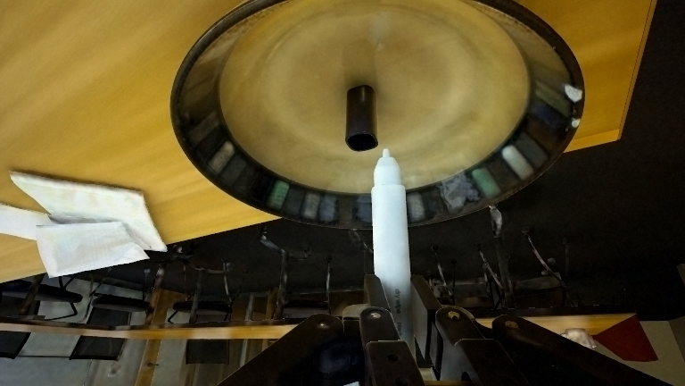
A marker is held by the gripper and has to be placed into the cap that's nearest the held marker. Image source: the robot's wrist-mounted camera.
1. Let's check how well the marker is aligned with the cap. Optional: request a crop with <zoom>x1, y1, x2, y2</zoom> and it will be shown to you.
<zoom>320, 90, 460, 230</zoom>
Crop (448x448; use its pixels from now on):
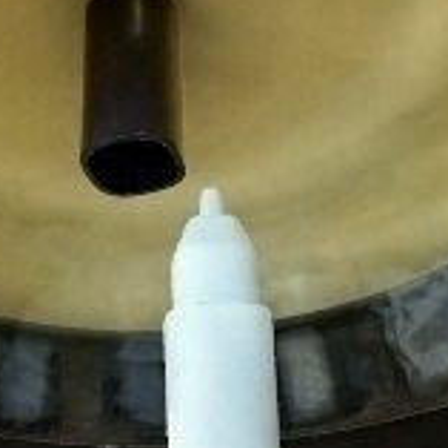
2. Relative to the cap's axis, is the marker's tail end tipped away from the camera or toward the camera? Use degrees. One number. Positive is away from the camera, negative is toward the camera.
7
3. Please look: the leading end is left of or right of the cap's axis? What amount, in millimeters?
right, 13.7 mm
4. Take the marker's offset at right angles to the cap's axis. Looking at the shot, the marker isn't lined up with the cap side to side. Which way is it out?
Right
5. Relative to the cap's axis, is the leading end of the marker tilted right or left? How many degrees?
0°
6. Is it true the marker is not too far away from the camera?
No
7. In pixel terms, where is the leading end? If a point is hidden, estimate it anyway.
[210, 189]
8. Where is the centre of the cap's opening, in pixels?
[132, 166]
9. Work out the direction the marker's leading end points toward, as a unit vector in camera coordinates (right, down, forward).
[0.00, -0.94, 0.34]
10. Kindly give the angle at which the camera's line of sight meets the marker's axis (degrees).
63°
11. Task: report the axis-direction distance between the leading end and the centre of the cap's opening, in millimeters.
2.5 mm
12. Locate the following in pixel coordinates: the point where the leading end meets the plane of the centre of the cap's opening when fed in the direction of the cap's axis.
[209, 177]
